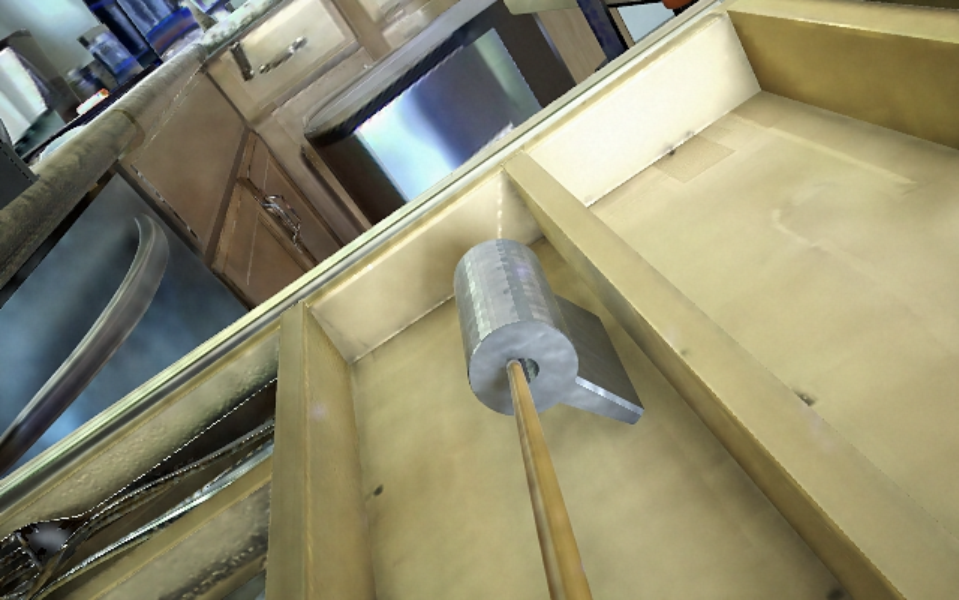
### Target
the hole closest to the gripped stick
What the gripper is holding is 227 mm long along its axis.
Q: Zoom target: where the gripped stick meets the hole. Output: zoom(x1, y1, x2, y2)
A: zoom(460, 300, 610, 450)
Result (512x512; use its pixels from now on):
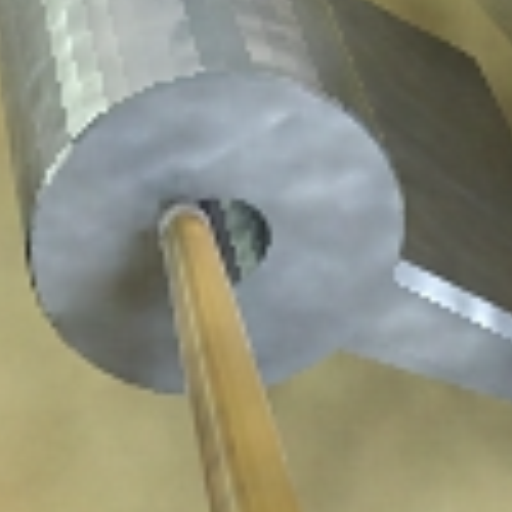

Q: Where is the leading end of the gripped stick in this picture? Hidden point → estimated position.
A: (184, 224)

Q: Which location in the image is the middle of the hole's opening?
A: (218, 242)

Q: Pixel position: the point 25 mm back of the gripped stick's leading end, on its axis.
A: (239, 450)

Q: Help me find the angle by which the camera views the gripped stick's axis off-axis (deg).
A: 32°

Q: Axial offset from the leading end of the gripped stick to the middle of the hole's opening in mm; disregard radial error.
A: 2.6 mm

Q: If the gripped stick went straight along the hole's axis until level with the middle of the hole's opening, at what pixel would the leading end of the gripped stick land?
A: (178, 204)

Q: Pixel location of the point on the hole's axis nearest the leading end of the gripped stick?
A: (224, 264)

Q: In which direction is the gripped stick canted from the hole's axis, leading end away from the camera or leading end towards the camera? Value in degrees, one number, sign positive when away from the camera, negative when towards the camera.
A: 1

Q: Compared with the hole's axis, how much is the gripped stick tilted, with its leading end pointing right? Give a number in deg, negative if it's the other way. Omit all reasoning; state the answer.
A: 0

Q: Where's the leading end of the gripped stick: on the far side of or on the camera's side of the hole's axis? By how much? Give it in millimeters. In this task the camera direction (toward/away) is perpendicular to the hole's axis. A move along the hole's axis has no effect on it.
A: camera's side, 3.8 mm

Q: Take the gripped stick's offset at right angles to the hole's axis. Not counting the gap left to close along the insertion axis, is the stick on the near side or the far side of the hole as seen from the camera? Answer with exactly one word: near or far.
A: near
